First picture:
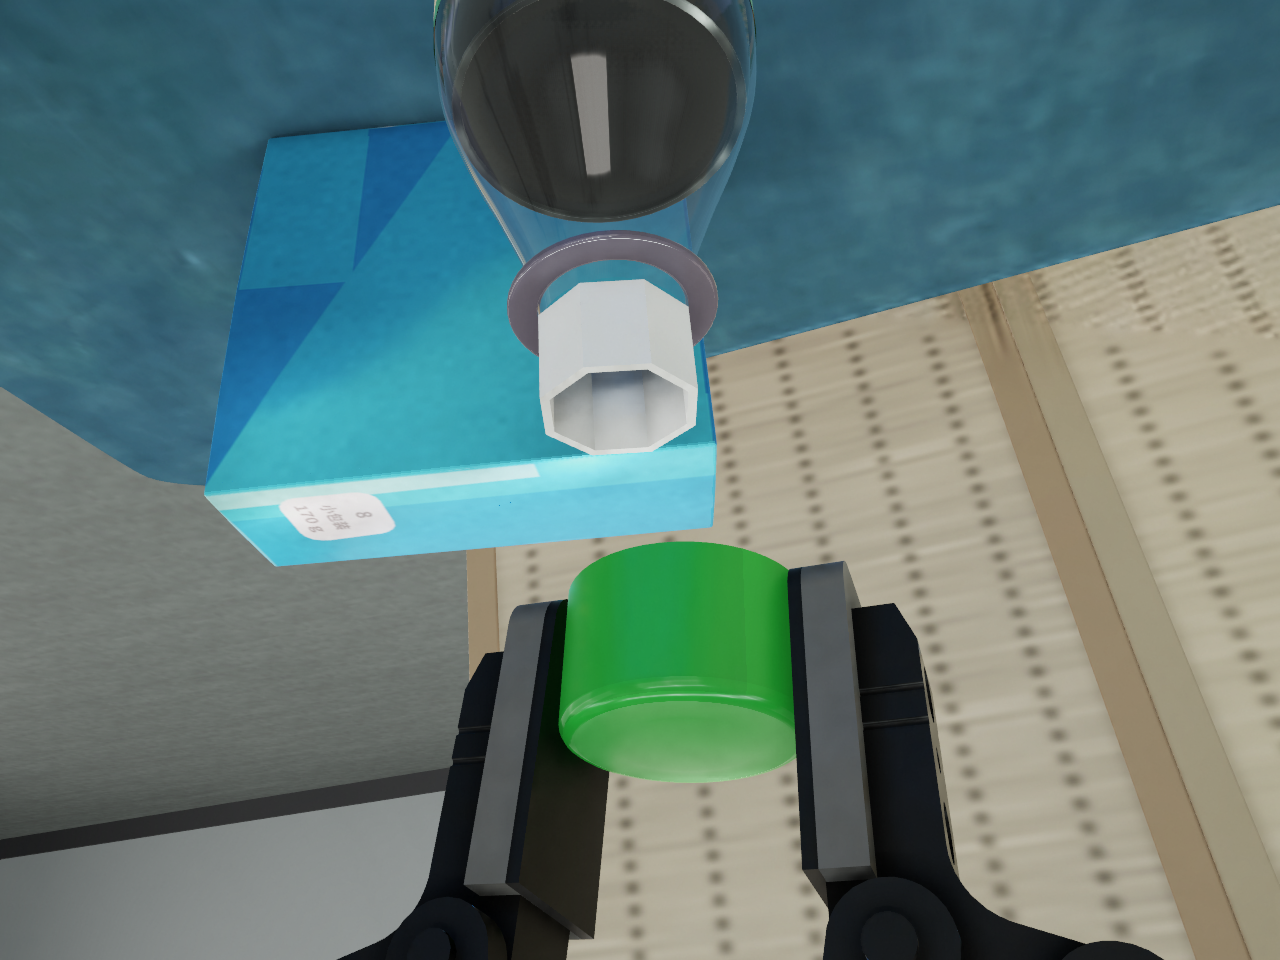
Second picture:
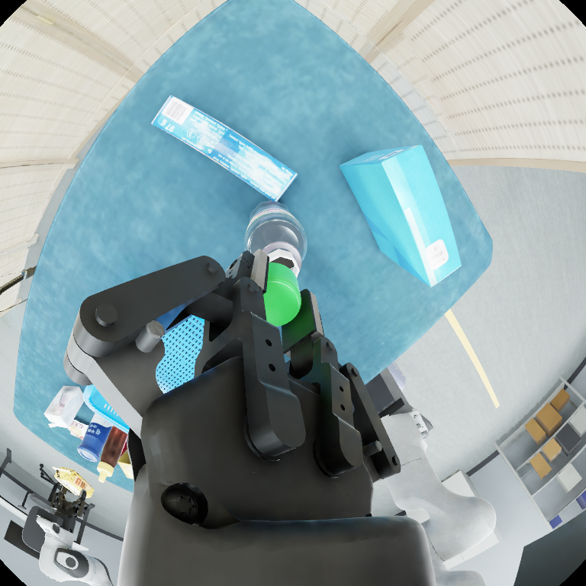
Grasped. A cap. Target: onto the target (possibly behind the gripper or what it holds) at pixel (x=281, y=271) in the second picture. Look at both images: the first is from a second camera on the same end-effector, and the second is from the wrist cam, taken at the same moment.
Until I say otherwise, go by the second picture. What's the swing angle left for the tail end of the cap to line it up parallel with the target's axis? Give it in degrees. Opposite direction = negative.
-2

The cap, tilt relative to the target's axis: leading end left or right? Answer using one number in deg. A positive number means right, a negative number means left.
2

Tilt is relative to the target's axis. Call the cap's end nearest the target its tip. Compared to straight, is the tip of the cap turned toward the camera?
Yes

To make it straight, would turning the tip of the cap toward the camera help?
No

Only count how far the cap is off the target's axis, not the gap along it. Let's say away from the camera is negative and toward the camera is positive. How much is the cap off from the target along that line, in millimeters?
+4.6 mm

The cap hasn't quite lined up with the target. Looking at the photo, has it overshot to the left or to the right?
It has overshot to the left.

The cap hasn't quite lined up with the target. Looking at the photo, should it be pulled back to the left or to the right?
It should be pulled back to the right.
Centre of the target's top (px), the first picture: x=619, y=412
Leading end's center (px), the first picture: x=685, y=603
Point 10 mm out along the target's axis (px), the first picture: x=623, y=467
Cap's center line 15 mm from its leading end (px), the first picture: x=685, y=712
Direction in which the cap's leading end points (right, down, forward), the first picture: [0.03, -0.82, 0.57]
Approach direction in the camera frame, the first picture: [-0.06, -0.86, 0.51]
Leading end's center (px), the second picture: x=271, y=286
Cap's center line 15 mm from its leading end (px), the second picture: x=272, y=300
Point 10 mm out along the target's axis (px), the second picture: x=282, y=277
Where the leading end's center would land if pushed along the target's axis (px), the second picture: x=269, y=267
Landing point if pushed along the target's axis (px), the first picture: x=665, y=387

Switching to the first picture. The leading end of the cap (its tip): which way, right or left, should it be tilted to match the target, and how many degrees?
Left, 5°
